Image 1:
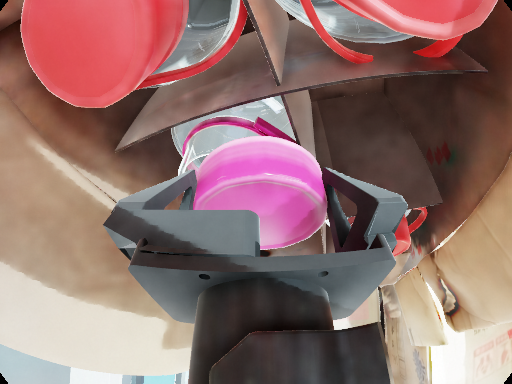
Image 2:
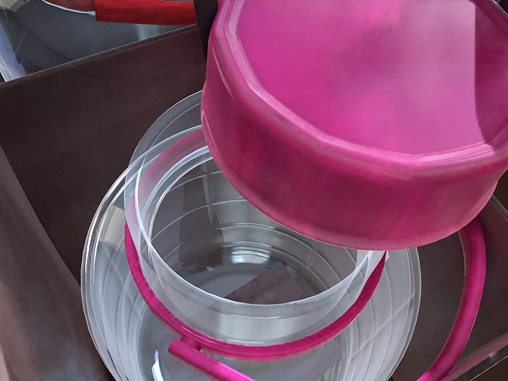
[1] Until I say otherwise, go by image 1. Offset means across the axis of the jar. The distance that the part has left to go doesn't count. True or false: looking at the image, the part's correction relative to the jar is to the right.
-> False
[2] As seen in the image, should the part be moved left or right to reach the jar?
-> Left
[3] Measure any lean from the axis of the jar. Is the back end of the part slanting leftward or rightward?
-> It slants rightward.
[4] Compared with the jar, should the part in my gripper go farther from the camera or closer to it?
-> It should go farther from the camera.
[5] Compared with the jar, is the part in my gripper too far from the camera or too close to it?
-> It's too close to the camera.
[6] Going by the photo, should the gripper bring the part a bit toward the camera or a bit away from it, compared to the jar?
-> A bit away from the camera, 23.3 mm.
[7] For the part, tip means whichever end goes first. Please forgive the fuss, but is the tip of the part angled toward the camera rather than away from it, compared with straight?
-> No
